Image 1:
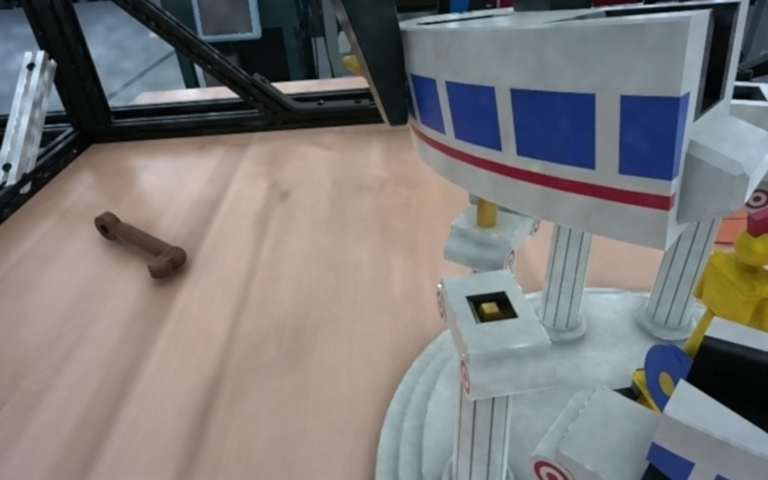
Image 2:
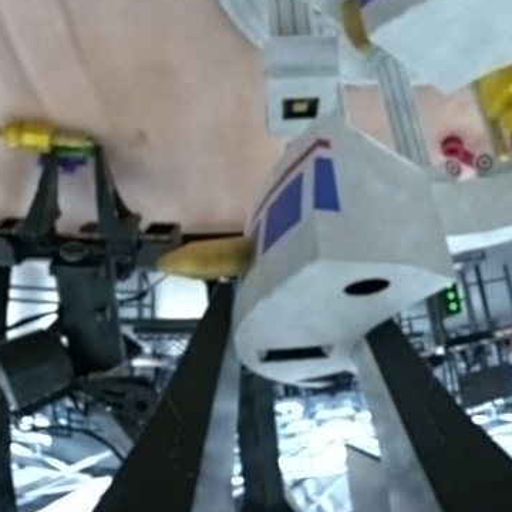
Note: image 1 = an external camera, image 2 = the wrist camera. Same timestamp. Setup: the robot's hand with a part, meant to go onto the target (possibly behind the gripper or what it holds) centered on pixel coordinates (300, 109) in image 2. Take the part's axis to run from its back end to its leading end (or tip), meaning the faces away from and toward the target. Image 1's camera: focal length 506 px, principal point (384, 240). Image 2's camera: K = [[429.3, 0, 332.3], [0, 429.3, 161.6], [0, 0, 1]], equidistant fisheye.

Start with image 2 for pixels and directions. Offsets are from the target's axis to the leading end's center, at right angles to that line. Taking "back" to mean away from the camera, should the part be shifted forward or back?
forward
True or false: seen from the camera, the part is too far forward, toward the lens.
False
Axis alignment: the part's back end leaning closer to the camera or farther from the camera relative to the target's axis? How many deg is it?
closer, 9.3°
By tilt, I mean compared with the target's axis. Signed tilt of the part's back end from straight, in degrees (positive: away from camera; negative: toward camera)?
-9.3°
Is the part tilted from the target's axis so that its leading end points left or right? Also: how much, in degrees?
right, 0.2°
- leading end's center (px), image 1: (505, 149)
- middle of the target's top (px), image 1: (491, 306)
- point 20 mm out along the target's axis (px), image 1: (495, 248)
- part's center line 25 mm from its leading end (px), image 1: (505, 30)
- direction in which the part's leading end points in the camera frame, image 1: [0.10, 0.90, 0.42]
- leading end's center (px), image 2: (316, 255)
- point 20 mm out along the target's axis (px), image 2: (306, 162)
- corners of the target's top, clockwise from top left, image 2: (263, 78), (340, 75), (330, 134), (267, 138)
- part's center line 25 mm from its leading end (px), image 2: (326, 342)
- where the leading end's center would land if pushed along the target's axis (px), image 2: (300, 112)
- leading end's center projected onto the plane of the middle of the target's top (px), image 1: (493, 311)
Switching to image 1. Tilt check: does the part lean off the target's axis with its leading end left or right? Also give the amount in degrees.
right, 4.2°
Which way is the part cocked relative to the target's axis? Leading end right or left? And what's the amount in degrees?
right, 4.2°
